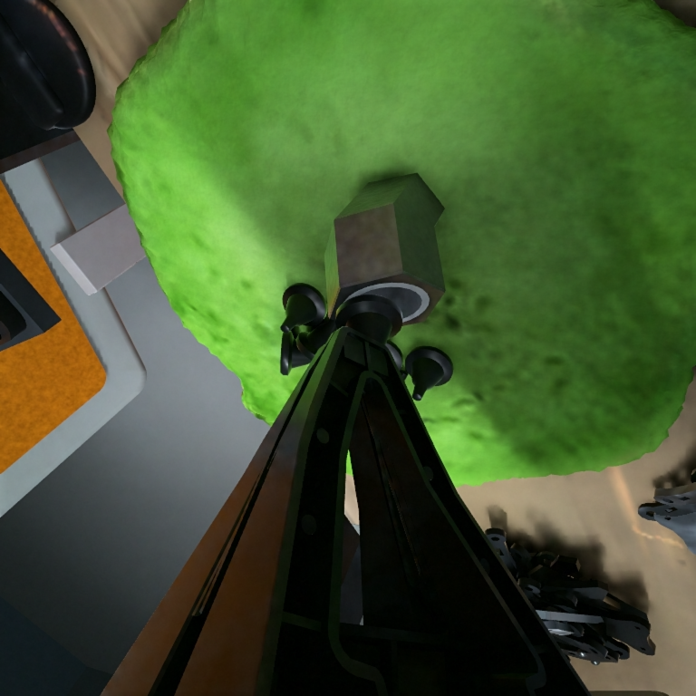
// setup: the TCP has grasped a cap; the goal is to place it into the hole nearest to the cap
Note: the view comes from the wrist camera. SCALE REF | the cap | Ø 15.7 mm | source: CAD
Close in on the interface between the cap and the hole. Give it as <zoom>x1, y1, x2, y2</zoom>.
<zoom>250, 210, 460, 420</zoom>
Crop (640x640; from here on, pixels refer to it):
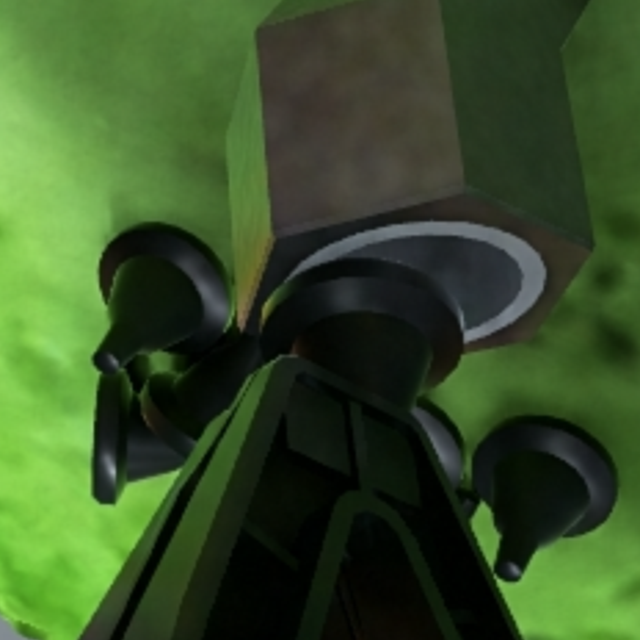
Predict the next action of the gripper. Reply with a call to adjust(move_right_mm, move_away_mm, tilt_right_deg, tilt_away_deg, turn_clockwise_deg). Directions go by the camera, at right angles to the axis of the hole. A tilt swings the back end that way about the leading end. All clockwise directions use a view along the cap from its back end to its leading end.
adjust(4.1, 0.7, 5, 12, 0)
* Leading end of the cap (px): (361, 318)
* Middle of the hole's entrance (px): (412, 293)
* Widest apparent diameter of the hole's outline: 223 px
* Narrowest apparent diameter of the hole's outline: 108 px
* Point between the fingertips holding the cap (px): (336, 439)
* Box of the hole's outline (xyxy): [301, 234, 523, 344]
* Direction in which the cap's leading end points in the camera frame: [0.03, -0.81, 0.59]
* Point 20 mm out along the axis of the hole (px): (441, 531)
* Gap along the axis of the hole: 2.0 mm
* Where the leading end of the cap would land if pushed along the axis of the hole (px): (359, 294)
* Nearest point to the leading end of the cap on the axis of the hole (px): (415, 316)
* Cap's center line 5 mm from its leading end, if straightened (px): (367, 375)
